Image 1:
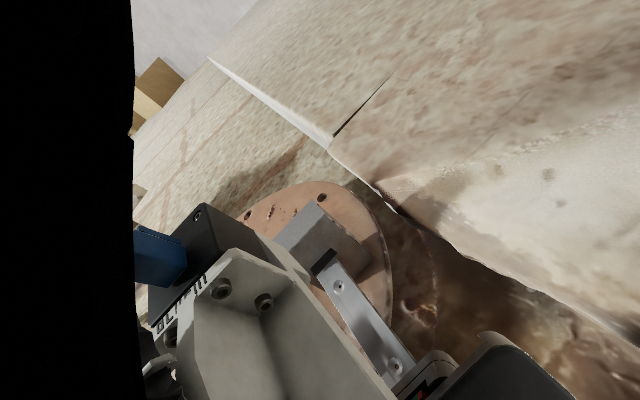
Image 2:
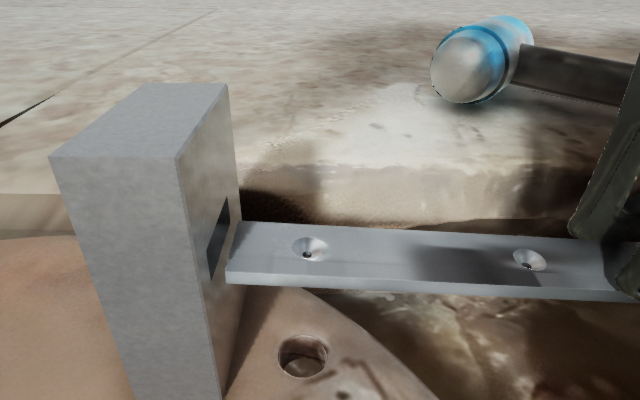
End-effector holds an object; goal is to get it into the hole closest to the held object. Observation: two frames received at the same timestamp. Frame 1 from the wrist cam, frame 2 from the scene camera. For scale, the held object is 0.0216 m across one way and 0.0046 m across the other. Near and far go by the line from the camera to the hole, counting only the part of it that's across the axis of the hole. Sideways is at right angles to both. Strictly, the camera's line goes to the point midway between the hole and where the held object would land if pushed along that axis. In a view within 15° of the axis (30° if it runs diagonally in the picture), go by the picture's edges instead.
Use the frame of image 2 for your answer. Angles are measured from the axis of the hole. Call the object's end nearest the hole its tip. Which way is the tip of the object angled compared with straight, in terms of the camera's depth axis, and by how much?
Toward the camera, 2°
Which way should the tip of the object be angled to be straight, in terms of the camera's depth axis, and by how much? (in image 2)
Away from the camera, 2°
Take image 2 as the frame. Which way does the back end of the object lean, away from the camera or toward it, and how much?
Away from the camera, 2 degrees.
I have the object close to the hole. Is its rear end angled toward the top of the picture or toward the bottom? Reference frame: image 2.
Bottom
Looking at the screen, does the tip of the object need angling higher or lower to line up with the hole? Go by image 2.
Lower
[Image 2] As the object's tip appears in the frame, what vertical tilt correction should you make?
Tip tilted down
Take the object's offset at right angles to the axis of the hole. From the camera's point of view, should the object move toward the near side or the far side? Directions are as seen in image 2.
Toward the near side.
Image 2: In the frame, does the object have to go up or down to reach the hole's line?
It has to go up in the frame.
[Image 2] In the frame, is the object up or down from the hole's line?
It's down from the line in the frame.
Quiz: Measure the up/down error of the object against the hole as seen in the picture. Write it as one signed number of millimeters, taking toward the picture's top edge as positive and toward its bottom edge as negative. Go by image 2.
-4.1 mm
